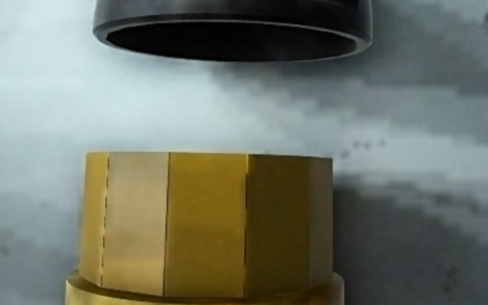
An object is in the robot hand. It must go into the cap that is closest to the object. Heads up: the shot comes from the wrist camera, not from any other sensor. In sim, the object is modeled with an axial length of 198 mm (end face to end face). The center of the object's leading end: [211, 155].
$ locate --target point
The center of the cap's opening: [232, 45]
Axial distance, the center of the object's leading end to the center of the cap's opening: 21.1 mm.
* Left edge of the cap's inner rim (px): [107, 41]
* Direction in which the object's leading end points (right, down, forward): [0.02, -0.99, 0.16]
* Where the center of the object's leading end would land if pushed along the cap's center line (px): [214, 46]

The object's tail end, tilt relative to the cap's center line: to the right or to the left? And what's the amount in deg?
0.3 degrees right

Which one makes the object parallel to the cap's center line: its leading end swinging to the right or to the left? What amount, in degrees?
0.3 degrees right

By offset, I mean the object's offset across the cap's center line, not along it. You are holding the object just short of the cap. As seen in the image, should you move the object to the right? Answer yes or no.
Yes

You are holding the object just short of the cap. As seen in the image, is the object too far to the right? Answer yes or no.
No

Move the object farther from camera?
No

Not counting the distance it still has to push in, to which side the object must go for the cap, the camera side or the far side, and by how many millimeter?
To the camera side, 2.5 mm.

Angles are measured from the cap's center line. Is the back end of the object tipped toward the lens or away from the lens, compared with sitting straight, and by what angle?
Toward the lens, 3.4°

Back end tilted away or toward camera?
toward
